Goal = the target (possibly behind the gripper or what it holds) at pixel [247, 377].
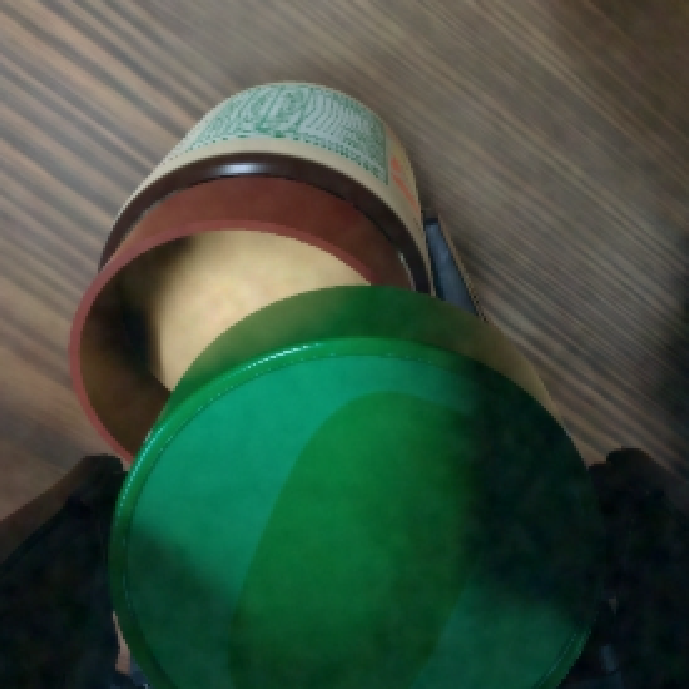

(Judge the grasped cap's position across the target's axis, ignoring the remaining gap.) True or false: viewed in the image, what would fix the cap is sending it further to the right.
False

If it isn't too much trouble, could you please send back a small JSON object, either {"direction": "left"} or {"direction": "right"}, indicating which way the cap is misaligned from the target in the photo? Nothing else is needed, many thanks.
{"direction": "right"}

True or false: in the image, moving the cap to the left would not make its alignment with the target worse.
True

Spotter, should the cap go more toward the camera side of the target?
Yes

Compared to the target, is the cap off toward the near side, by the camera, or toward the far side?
Toward the far side, 9.8 mm.

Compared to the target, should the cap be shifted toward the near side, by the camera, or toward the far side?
Toward the near side, 9.8 mm.

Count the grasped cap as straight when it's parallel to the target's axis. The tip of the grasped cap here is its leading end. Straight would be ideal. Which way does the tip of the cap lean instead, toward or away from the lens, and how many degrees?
Away from the lens, 13°
